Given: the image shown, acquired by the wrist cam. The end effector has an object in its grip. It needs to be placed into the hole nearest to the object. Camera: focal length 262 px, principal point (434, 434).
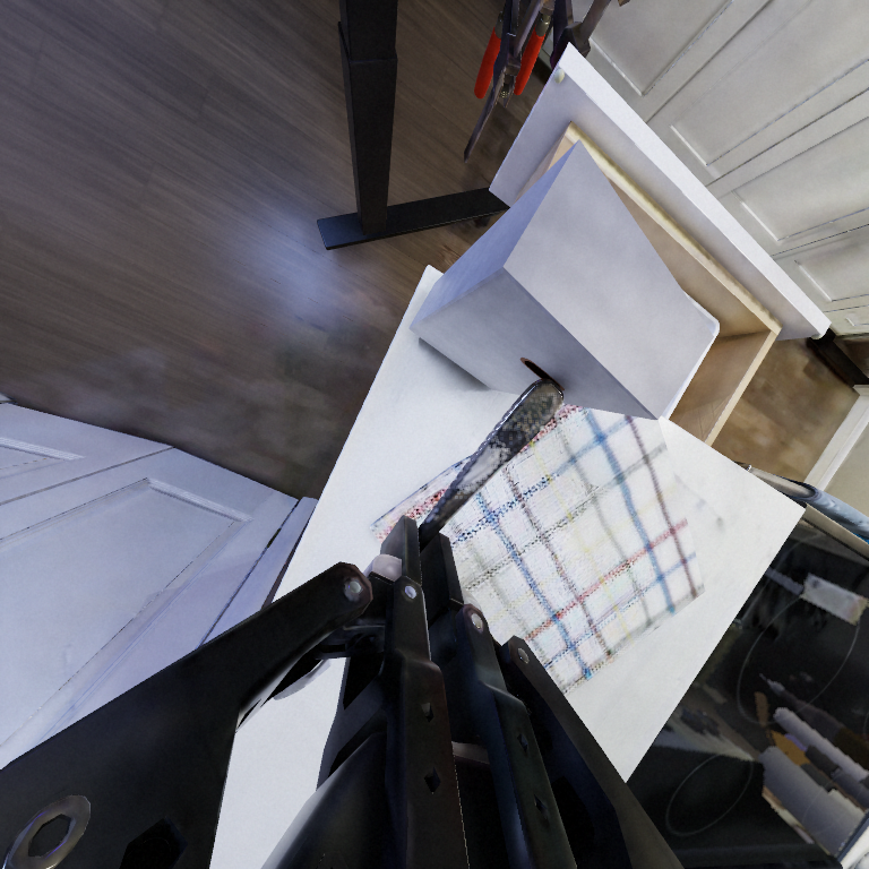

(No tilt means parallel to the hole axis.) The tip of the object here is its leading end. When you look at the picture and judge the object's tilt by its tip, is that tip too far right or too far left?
The tip is too far right.
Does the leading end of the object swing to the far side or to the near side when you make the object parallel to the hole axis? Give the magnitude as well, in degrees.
4° to the far side
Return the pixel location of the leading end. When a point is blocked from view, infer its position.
(556, 385)
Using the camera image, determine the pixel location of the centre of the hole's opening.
(542, 374)
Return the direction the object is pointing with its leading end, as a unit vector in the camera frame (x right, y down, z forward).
[0.63, -0.76, -0.18]
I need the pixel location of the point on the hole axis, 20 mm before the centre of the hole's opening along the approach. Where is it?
(516, 415)
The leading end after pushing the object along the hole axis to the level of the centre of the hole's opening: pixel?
(558, 383)
